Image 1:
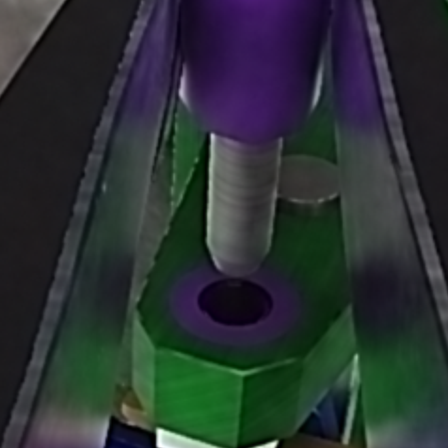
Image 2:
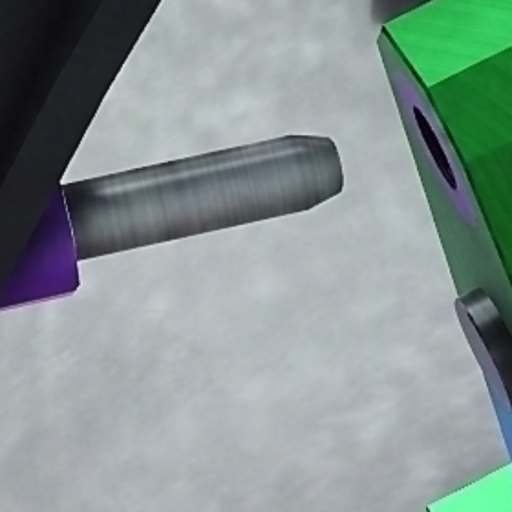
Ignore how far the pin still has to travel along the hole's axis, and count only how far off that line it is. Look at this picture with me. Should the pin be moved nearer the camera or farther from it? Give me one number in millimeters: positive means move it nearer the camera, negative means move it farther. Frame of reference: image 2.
-1.5 mm
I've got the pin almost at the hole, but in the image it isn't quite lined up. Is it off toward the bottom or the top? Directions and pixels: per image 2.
top
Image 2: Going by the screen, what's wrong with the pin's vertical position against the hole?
It's high
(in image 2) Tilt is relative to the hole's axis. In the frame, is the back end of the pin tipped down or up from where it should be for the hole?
up
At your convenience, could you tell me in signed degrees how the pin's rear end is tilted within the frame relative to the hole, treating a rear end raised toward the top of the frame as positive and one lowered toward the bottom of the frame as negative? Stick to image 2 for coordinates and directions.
+15°
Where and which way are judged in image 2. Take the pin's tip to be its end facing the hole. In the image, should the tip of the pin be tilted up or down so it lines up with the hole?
up
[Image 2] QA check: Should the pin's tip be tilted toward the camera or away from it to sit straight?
The tip should be tilted 6° toward the camera.
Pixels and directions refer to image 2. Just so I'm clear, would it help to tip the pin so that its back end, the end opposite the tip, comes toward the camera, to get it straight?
No
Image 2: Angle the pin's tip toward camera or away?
toward
